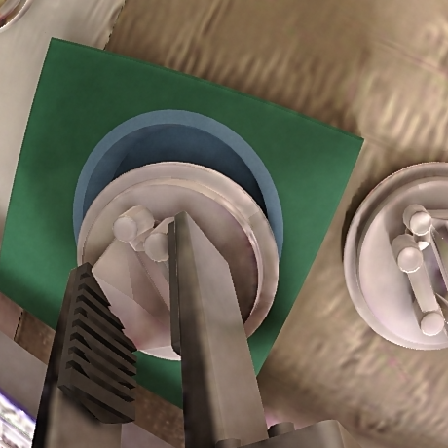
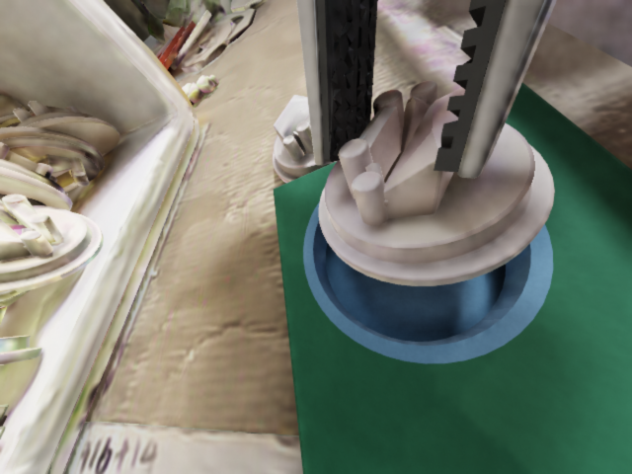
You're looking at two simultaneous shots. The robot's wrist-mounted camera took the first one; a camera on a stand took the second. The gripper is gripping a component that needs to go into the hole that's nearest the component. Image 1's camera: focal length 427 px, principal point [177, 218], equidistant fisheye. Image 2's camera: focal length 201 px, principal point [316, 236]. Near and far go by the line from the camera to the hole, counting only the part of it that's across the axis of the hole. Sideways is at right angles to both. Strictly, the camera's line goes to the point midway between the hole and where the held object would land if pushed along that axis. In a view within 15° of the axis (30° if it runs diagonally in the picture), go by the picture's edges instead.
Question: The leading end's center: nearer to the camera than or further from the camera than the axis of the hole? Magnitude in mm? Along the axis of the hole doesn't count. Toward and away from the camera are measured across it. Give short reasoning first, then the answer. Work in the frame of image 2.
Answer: Image 2: leading end at [409, 195], hole at [401, 237]
Image 1: leading end at [175, 264], hole at [166, 228]
Let g be the gap along the axis, d the offset away from image 2's camera, and s the offset to the right in image 2
s ≈ 2.2 mm
In image 2 it looks 15.1 mm out along the axis: 0.37 g + 0.93 d - 0.03 s = 15.1
In image 1 it looks 1.6 mm out along the axis: 0.46 g - 0.37 d + 0.81 s = 1.6
Solving: g = 9.6 mm, d = 12.5 mm
Answer: further, 12.5 mm
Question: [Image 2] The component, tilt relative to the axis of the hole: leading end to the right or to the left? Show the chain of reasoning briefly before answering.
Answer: Leading end at [409, 195]
20 mm back along its center line: [406, 147]
If it were straight, that would be at [412, 154]
The difference has a component of 6.8 px to the left
At about 4.01 px/mm, that's 6.8 / 4.01 = 1.7 mm
Its tail end leans asin(1.7 / 20) = 5° that way, so its leading end points to the right
Answer: right
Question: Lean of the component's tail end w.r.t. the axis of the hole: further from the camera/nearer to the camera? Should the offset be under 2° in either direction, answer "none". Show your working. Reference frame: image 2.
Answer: If it were straight, the component would be seen about 33° from end-on
It's seen about 42° from end-on
Its tail end leans 42 - 33 = 9° further from the camera, so its leading end points nearer to the camera
Answer: further
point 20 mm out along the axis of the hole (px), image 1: [138, 238]
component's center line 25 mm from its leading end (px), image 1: [152, 291]
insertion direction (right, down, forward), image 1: [0.41, -0.14, 0.90]
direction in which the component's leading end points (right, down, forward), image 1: [0.24, -0.20, 0.95]
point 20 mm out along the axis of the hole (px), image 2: [401, 212]
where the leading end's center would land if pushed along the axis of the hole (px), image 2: [408, 208]
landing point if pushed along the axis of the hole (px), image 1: [186, 258]
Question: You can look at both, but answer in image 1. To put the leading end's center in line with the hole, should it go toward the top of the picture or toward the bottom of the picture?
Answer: up
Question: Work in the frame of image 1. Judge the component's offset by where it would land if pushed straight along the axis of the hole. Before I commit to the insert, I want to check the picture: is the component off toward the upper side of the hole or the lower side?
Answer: It's off toward the lower side in the picture.
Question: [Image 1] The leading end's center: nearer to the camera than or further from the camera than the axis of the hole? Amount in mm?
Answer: nearer, 2.0 mm
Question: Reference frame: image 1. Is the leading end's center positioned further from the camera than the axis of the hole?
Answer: no
